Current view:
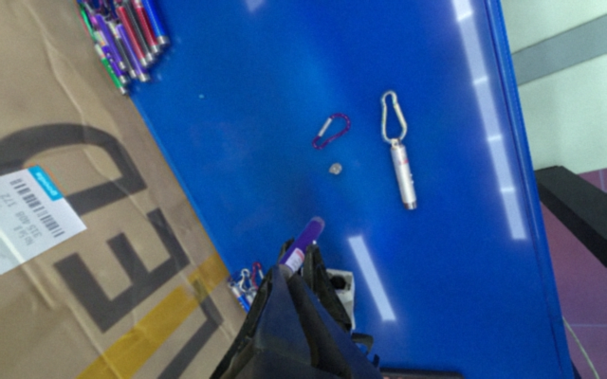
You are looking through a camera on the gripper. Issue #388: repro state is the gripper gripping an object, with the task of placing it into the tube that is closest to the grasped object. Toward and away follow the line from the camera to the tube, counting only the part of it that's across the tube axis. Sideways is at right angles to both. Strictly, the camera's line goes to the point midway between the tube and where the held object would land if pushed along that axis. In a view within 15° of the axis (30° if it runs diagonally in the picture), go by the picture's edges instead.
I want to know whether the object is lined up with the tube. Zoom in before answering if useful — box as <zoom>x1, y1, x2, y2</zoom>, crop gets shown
<zoom>240, 210, 340, 310</zoom>
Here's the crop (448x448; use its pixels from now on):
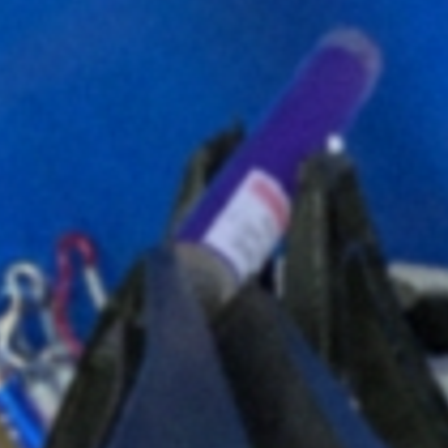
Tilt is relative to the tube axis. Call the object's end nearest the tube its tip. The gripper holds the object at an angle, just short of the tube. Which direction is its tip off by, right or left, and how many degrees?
Left, 23 degrees
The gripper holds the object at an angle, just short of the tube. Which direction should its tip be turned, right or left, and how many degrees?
Right, 23 degrees
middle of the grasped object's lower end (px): (189, 289)
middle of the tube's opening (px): (198, 278)
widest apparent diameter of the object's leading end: 65 px
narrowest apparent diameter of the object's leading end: 48 px
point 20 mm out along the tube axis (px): (125, 386)
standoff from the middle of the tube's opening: 2 mm
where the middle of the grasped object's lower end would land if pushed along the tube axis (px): (197, 278)
